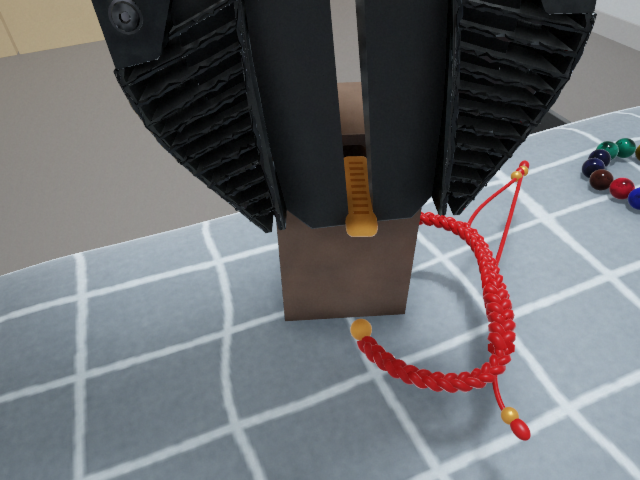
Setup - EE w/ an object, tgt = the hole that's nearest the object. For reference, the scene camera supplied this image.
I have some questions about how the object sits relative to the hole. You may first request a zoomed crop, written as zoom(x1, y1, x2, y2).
zoom(300, 110, 450, 260)
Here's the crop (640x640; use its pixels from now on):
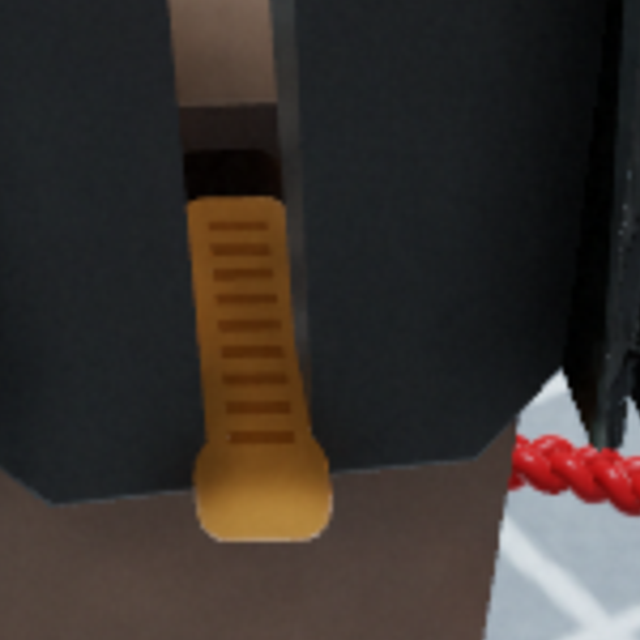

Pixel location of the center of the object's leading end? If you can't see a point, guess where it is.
(232, 212)

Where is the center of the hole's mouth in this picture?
(222, 185)

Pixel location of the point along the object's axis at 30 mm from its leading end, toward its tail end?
(265, 520)

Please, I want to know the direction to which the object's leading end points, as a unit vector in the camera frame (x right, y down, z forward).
[-0.01, -0.66, 0.75]

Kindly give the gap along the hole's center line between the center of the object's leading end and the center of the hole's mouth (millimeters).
7.1 mm

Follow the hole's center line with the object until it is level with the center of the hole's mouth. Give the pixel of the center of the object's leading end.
(219, 155)

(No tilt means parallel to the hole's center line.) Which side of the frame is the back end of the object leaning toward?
Left

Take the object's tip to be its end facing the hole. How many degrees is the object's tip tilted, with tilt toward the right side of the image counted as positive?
3°

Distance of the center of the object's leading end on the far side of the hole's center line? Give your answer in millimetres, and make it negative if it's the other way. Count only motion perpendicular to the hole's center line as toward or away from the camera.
-2.3

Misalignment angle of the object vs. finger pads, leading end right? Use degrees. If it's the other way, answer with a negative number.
2
